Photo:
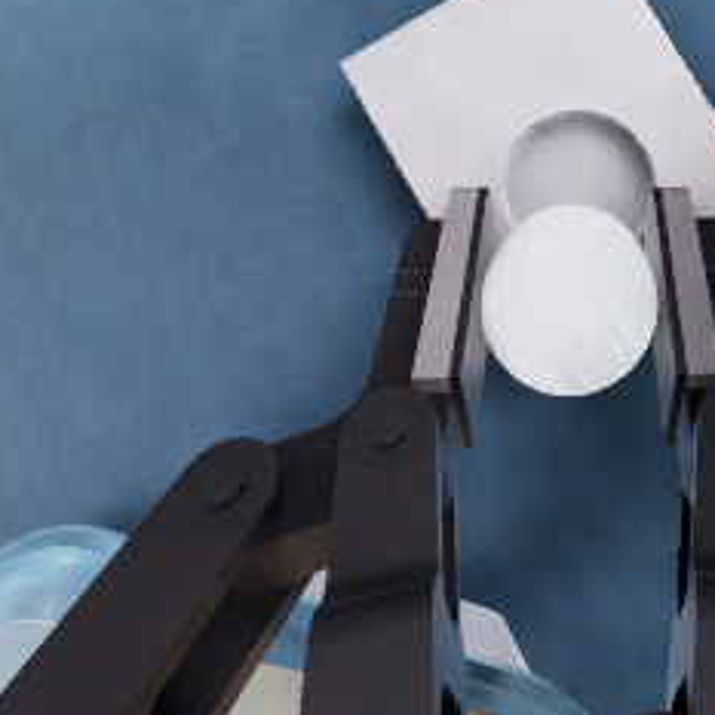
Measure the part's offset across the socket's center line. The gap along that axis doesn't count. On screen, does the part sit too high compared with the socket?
No
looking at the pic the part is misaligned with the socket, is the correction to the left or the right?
to the right
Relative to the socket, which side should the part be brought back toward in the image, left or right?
Right
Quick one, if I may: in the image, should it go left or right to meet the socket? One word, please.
right
